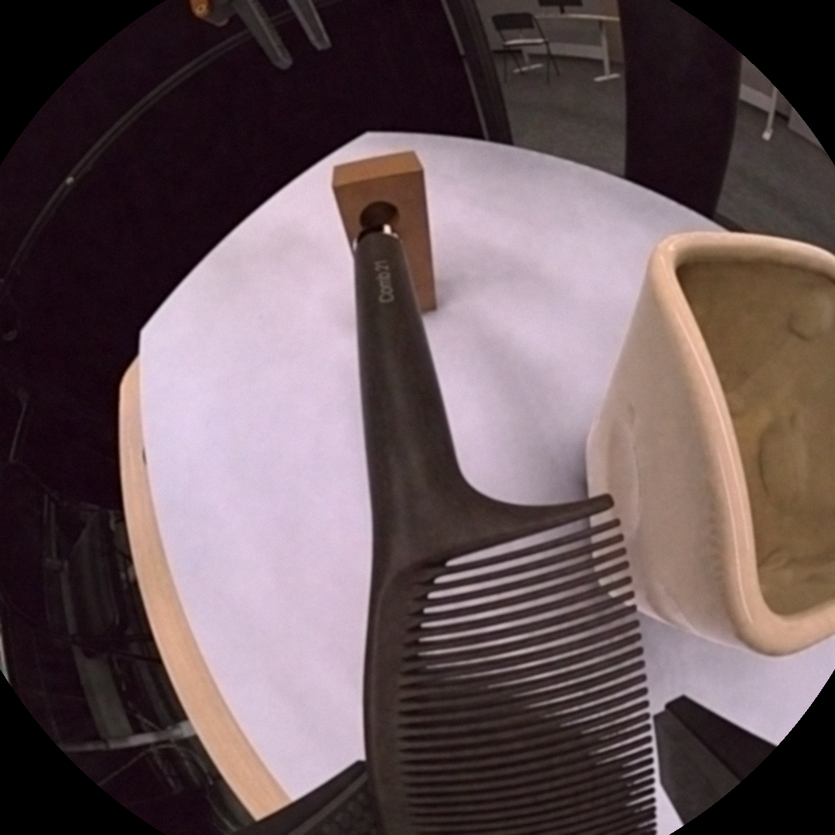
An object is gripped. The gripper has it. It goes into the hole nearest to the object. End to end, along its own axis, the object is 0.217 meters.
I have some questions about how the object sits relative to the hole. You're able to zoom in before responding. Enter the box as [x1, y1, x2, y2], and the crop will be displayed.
[260, 120, 550, 410]
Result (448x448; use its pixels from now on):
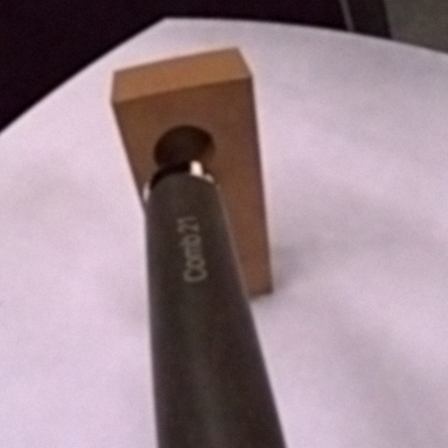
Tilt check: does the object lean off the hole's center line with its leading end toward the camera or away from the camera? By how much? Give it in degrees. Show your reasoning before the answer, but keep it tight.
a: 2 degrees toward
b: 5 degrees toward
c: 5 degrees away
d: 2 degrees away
If it were straight, the object would be seen about 33° from end-on
It's seen about 28° from end-on
Its back end leans 33 - 28 = 5° toward the camera, so its leading end points away from the camera
=> c
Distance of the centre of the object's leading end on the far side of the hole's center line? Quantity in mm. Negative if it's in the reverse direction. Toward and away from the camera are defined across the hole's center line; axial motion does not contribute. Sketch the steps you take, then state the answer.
Leading end at (181, 190), hole at (184, 151)
Gap along the axis ≈ 33.6 mm
Pushed straight in, it lands at (173, 133)
Its miss has a component of 19.6 px toward the camera
Scale that way ≈ 2.73 px/mm
Offset = 19.6 / 2.73 = 7.2 mm
=> -7.2
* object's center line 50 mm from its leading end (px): (200, 318)
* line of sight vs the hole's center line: 29 degrees
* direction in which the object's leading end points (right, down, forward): [-0.16, -0.84, 0.52]
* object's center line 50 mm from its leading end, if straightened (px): (201, 333)
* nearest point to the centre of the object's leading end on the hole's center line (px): (193, 210)
